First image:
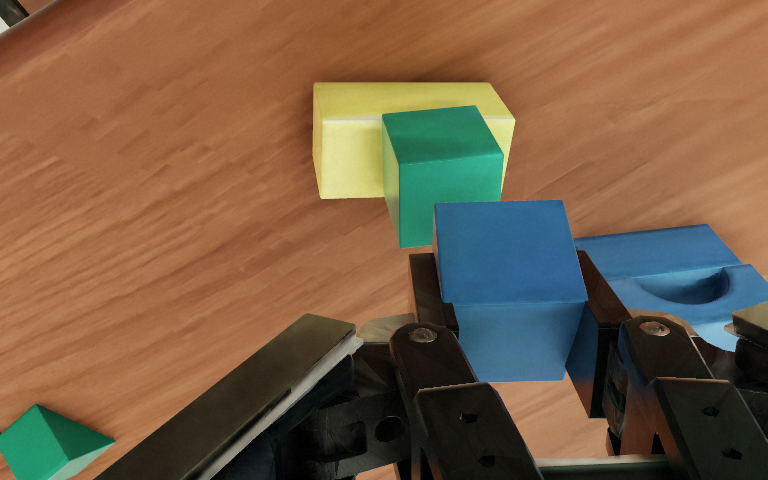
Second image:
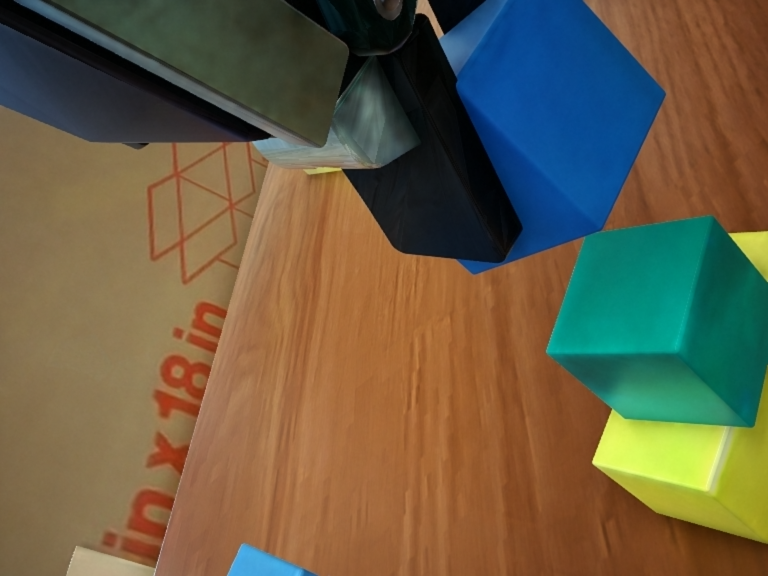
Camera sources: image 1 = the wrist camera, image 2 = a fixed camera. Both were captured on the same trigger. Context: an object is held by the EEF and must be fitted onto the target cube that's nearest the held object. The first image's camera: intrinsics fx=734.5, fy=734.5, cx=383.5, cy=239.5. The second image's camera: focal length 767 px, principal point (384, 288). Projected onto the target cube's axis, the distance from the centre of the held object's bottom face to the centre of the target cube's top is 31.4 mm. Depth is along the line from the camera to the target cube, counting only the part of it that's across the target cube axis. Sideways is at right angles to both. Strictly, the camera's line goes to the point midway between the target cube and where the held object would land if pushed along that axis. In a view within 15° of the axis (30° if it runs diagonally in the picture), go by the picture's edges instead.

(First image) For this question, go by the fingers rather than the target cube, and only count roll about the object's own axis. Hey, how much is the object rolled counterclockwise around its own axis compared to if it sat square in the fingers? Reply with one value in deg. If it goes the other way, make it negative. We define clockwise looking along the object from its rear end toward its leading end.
+0.6
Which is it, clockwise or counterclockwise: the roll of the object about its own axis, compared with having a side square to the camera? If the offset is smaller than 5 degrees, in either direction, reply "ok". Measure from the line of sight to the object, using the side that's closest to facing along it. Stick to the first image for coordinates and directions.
Clockwise
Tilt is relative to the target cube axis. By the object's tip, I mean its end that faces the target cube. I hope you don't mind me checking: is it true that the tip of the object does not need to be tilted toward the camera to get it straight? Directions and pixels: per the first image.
Yes
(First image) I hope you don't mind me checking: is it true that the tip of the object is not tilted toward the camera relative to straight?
No
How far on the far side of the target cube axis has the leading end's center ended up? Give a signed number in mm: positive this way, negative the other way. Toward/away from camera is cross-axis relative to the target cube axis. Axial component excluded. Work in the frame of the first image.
-7
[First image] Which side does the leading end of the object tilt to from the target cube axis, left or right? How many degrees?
11.7 degrees right
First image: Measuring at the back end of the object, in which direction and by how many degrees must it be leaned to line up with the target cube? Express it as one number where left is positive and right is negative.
-11.7°
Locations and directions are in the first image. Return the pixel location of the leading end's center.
(492, 244)
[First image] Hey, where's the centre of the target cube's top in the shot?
(450, 203)
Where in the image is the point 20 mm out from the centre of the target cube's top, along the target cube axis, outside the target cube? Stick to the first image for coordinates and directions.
(469, 246)
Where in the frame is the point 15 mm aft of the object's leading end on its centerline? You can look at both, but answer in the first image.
(500, 294)
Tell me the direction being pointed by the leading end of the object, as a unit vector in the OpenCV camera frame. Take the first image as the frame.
[-0.02, -0.74, 0.67]
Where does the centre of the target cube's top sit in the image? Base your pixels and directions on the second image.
(625, 285)
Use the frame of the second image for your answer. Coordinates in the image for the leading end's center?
(566, 189)
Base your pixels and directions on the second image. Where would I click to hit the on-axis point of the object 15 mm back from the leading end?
(501, 126)
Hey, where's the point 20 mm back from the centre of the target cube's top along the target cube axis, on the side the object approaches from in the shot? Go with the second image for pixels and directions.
(565, 226)
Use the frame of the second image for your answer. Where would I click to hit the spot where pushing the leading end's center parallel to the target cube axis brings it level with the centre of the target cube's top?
(664, 292)
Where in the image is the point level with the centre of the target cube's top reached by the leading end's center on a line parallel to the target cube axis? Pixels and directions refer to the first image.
(460, 175)
